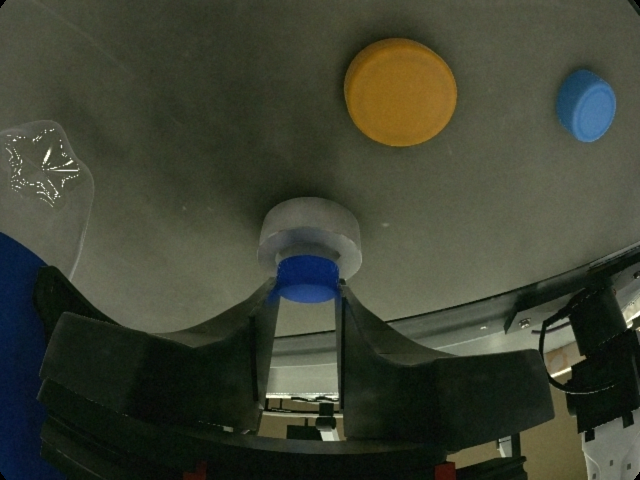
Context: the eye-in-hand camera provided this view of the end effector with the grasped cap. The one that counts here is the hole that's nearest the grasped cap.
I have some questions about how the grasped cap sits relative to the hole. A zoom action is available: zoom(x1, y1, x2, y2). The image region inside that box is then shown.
zoom(230, 210, 360, 340)
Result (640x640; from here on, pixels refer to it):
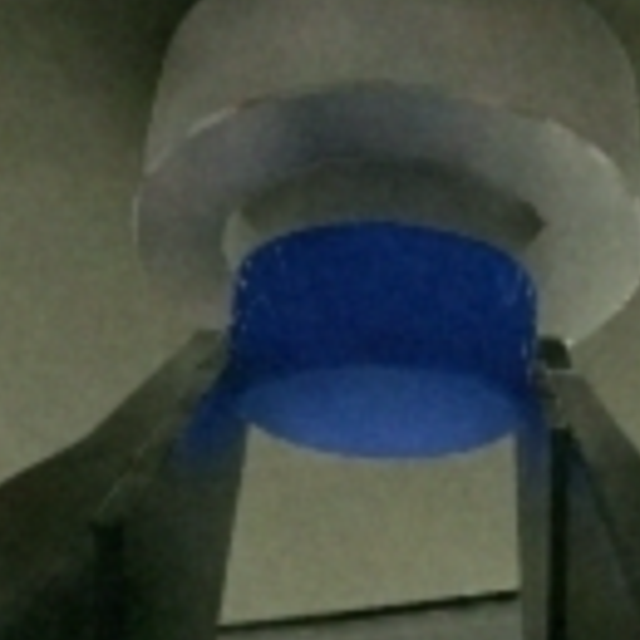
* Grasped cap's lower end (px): (385, 293)
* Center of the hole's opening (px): (388, 258)
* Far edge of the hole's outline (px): (383, 343)
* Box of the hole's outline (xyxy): [224, 154, 555, 344]
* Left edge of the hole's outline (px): (223, 248)
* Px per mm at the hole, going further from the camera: 5.4
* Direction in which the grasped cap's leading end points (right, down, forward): [0.03, -0.86, 0.52]
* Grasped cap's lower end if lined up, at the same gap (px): (386, 296)
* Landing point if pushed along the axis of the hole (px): (387, 256)
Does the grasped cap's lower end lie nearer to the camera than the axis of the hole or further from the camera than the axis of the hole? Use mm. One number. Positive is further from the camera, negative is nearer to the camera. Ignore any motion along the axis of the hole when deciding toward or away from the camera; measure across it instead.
-0.5
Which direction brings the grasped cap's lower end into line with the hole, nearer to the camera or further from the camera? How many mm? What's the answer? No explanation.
Further, 0.5 mm
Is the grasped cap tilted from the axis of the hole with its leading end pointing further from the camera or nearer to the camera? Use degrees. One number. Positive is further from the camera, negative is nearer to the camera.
-8
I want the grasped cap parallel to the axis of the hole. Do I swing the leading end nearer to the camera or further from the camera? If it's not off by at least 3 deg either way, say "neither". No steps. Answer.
Further
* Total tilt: 8 deg
